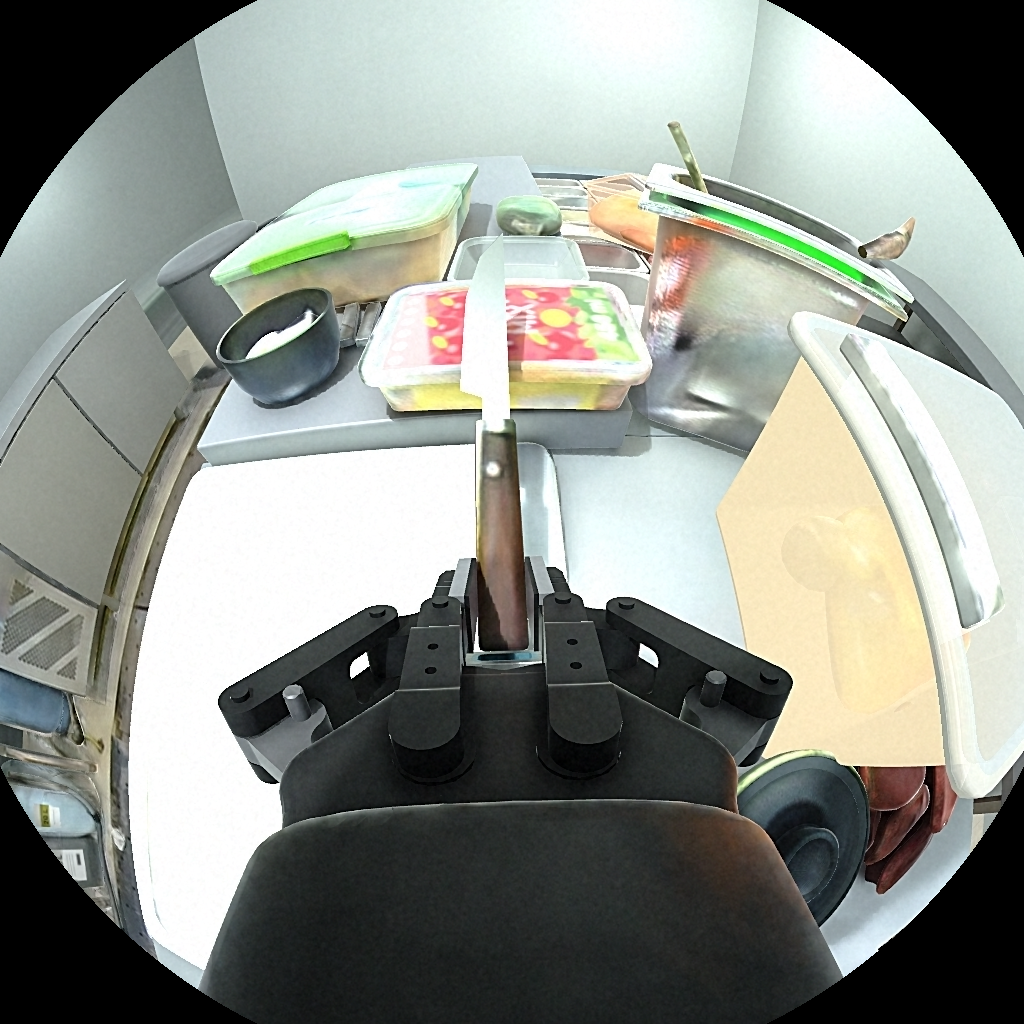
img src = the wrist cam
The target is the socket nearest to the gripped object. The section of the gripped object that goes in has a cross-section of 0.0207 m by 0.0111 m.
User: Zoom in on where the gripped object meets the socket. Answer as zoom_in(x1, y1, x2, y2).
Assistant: zoom_in(420, 450, 650, 680)
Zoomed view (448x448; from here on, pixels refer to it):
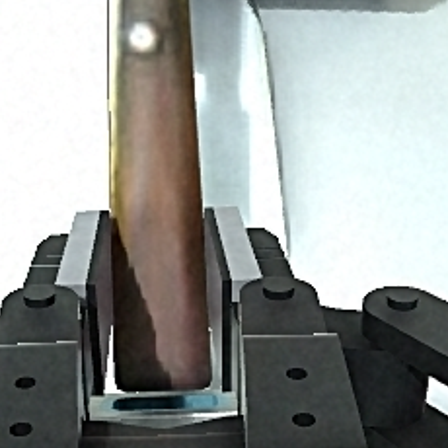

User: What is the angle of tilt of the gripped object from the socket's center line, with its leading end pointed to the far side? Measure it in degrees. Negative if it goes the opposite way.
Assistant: 0.3

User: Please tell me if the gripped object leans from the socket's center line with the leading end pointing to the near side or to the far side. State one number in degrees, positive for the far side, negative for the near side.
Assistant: 0.3

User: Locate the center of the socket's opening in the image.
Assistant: (165, 402)

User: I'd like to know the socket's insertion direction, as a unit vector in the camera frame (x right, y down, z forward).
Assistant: [0.04, 0.99, -0.14]

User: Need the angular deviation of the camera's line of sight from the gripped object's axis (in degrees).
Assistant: 77.8°

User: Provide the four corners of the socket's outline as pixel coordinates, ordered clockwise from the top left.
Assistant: (115, 398), (216, 394), (219, 406), (110, 410)

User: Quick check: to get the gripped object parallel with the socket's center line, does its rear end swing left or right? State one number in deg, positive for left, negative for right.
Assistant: 0.2

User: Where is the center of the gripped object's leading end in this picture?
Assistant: (163, 388)

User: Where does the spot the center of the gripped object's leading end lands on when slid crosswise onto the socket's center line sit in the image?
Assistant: (164, 396)

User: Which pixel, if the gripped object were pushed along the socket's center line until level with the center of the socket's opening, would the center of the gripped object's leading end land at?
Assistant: (164, 395)

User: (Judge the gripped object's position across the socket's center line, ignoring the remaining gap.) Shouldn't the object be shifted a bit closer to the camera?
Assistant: Yes

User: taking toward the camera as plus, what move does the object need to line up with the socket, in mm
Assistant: +7.3 mm

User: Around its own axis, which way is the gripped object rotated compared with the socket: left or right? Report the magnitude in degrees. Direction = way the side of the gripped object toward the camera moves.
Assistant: right, 0.5°
